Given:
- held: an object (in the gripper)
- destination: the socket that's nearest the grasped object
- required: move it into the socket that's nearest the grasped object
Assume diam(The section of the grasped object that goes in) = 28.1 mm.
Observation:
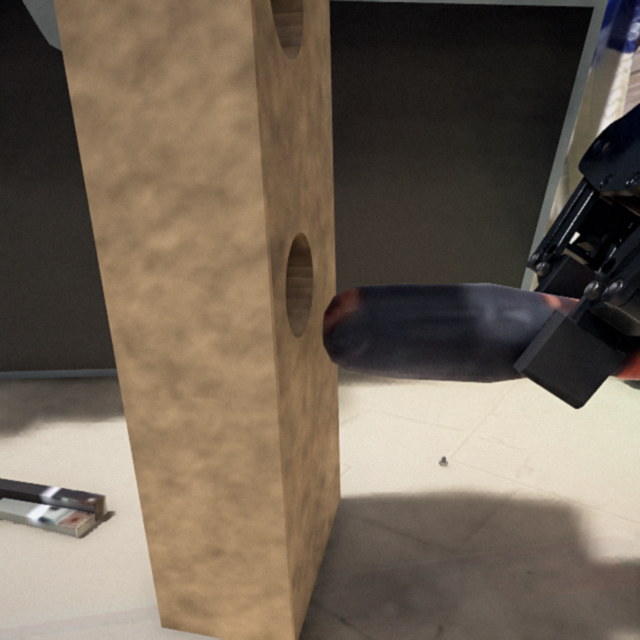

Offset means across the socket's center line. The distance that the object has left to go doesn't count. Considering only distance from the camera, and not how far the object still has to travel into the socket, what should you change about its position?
Move it closer to the camera

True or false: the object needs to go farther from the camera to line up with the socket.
False

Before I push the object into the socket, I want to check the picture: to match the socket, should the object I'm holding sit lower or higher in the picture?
higher

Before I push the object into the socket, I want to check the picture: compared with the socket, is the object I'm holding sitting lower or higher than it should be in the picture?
lower

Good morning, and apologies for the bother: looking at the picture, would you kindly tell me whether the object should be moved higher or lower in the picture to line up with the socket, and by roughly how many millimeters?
Higher, by 12.3 mm

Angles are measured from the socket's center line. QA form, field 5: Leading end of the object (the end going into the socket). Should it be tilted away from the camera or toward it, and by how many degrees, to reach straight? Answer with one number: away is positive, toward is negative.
7°
